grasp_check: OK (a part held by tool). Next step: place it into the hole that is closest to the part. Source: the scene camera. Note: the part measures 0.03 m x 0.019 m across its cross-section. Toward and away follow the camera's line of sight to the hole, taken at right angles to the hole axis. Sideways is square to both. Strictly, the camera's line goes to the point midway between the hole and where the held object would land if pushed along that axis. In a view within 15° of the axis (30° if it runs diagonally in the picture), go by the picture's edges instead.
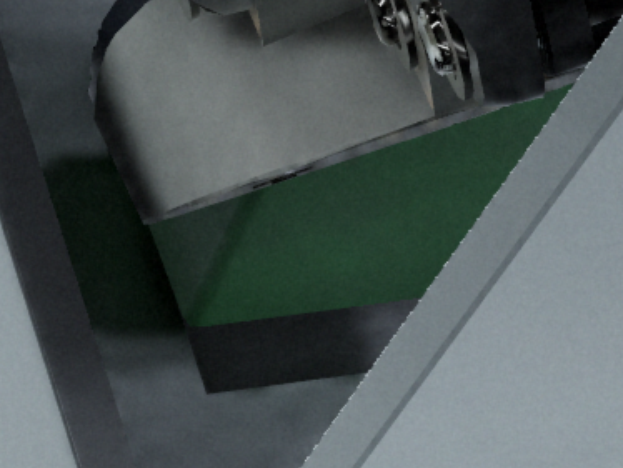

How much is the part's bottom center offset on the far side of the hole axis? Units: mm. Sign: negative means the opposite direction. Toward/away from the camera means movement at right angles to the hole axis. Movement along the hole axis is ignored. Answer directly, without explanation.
1.1

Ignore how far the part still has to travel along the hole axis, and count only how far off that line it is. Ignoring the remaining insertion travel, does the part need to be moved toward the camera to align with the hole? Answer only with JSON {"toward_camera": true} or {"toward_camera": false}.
{"toward_camera": true}

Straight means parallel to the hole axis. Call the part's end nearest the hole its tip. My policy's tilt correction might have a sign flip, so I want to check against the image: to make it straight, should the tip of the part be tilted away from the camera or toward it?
The tip should be tilted away from the camera.

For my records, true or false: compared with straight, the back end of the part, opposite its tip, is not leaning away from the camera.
False

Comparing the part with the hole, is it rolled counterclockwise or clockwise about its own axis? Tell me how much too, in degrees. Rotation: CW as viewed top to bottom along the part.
counterclockwise, 1.0°

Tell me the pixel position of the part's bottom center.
(317, 217)

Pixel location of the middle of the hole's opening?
(353, 257)

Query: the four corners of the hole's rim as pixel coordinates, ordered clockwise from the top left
(131, 168), (495, 124), (573, 346), (205, 395)

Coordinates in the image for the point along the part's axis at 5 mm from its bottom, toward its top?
(334, 182)

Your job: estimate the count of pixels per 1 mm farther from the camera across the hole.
10.1

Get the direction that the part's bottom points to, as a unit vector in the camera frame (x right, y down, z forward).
[-0.32, 0.55, 0.77]

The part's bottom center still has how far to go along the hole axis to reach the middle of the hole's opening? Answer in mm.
1.0 mm

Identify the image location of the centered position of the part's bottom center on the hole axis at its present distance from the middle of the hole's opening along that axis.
(356, 251)

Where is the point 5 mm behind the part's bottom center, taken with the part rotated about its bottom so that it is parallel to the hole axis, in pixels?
(334, 185)
